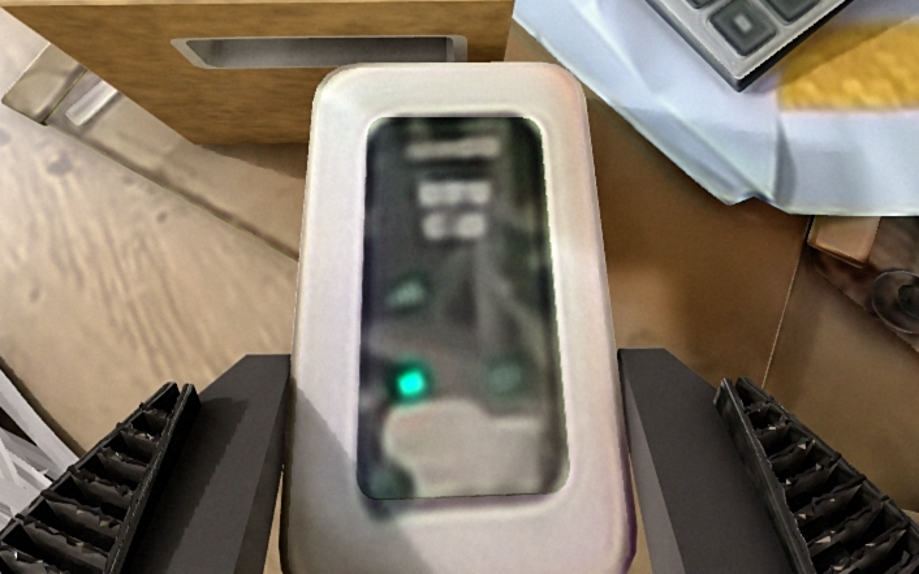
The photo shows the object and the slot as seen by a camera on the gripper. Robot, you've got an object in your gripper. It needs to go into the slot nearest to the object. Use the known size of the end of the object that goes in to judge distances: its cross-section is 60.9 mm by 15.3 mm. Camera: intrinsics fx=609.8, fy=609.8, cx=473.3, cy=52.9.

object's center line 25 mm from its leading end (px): (451, 175)
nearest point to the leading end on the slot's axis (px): (324, 76)

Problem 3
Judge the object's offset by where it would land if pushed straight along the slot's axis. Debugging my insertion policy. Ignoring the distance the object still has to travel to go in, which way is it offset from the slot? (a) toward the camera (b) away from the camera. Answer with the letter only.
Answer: a

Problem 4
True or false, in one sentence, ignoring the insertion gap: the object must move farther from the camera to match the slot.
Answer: True, it must move farther from the camera.
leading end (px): (449, 69)
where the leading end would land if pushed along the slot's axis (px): (449, 45)
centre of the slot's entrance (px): (326, 52)
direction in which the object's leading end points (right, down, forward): [-0.03, -0.92, 0.38]
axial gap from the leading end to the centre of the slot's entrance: 6 mm
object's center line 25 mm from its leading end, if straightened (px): (451, 174)

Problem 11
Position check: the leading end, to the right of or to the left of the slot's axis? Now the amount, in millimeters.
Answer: 29 mm right

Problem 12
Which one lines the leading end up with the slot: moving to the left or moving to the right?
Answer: left

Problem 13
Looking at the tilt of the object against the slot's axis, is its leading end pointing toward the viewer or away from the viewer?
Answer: toward

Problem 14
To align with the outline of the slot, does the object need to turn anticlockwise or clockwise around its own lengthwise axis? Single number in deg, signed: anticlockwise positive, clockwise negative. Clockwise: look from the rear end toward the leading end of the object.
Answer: 0
